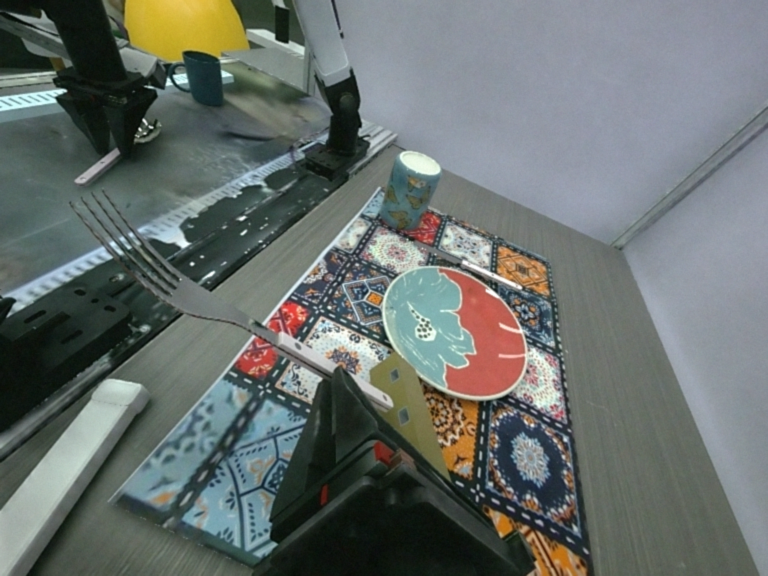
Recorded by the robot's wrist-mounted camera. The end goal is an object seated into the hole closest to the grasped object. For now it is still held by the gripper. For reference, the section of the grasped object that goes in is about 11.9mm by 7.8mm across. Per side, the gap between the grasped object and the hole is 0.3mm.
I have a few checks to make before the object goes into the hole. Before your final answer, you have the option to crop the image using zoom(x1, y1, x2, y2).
zoom(340, 350, 440, 450)
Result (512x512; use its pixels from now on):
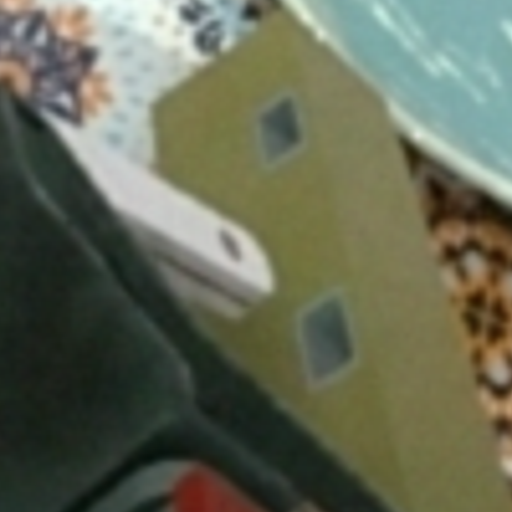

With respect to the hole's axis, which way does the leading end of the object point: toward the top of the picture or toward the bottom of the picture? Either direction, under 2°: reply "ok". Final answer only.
Up

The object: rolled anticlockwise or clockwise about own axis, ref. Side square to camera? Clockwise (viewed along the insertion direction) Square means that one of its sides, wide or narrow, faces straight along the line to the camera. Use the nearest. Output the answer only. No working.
Clockwise

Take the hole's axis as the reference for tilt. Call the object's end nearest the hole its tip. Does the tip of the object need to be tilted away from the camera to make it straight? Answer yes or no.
no

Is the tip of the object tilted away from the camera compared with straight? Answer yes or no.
yes

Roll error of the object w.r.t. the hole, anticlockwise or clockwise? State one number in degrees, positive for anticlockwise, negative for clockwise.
3

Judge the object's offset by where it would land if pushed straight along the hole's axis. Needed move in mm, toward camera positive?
5.7 mm

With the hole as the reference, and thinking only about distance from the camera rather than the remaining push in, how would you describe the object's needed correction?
Closer to the camera
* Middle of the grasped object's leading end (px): (253, 283)
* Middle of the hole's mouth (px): (326, 338)
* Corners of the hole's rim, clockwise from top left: (299, 318), (339, 292), (355, 358), (313, 385)
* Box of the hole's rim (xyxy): [299, 292, 355, 385]
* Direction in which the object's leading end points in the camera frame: [0.59, 0.57, 0.57]
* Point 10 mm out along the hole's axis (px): (289, 309)
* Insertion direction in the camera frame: [0.62, 0.65, 0.43]
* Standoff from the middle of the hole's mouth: 14.1 mm
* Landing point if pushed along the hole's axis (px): (305, 323)
